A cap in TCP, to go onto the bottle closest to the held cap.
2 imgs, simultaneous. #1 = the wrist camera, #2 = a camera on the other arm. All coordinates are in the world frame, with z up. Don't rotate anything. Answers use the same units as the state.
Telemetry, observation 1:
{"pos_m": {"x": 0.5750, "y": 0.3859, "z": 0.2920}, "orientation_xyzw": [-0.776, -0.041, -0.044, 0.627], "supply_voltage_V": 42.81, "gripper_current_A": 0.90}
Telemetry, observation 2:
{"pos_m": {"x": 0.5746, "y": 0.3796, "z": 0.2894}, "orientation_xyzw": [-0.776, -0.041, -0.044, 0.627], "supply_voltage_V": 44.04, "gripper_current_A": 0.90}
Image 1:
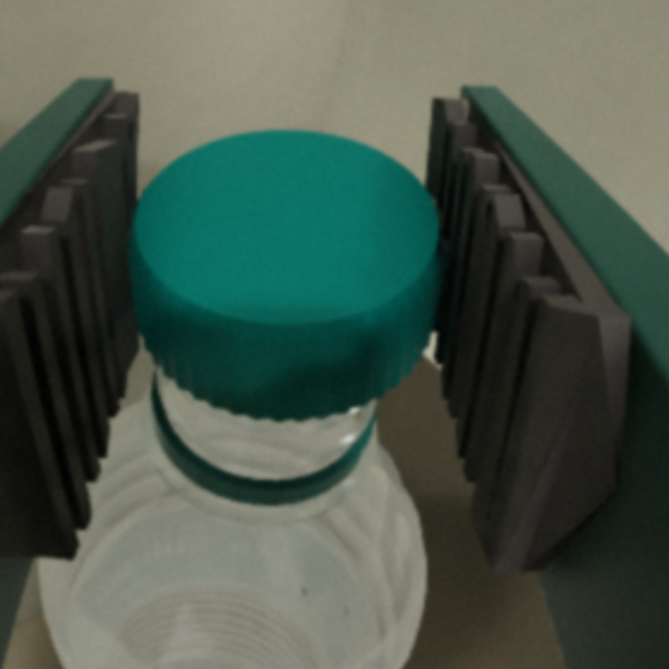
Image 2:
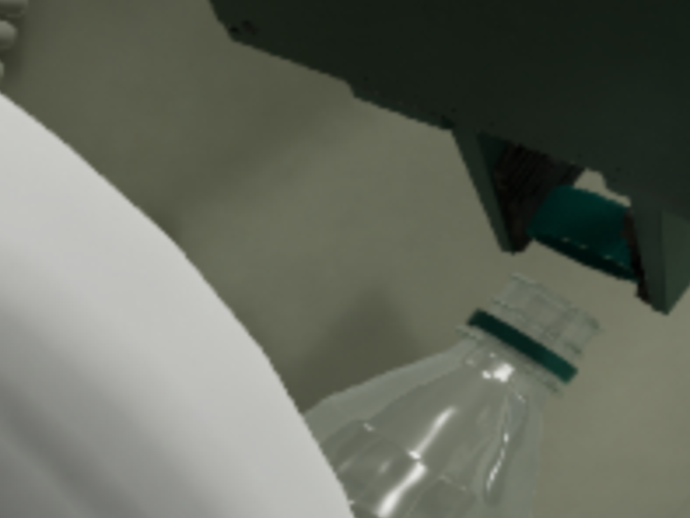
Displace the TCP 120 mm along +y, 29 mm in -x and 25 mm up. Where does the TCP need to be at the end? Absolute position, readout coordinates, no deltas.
{"x": 0.5456, "y": 0.4996, "z": 0.3144}
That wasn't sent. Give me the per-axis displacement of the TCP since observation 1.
{"x": -0.0004, "y": -0.0063, "z": -0.0026}
